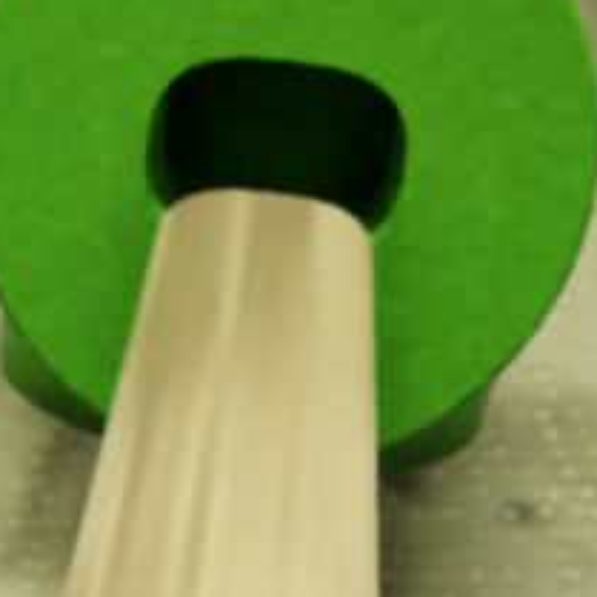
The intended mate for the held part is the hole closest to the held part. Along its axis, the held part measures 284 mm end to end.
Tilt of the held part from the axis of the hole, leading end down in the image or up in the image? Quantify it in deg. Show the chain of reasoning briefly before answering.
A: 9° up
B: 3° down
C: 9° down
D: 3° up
Leading end at [261, 267]
50 mm back along its center line: [232, 504]
If it were straight, that would be at [241, 413]
The difference has a component of 93.8 px down in the image
At about 12.44 px/mm, that's 93.8 / 12.44 = 7.5 mm
Its back end leans asin(7.5 / 50) = 9° that way, so its leading end points up in the image
Answer: A
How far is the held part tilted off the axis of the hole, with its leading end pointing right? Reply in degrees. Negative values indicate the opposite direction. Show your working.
Leading end at [261, 267]
50 mm back along its center line: [232, 504]
If it were straight, that would be at [241, 413]
The difference has a component of 7.2 px left
At about 13.04 px/mm, that's 7.2 / 13.04 = 0.6 mm
Its back end leans asin(0.6 / 50) = 1° that way, so its leading end points right
Answer: 1
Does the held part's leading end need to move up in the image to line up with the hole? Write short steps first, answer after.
Leading end at [261, 267], hole at [274, 162]
Gap along the axis ≈ 4.5 mm
Pushed straight in, it lands at [262, 257]
Its miss has a component of 95.3 px down in the image
Scale that way ≈ 9.97 px/mm
Offset = 95.3 / 9.97 = 9.6 mm
Answer: yes
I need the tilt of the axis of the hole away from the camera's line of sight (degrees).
10
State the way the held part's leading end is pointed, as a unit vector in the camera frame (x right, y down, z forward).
[0.11, -0.54, 0.83]
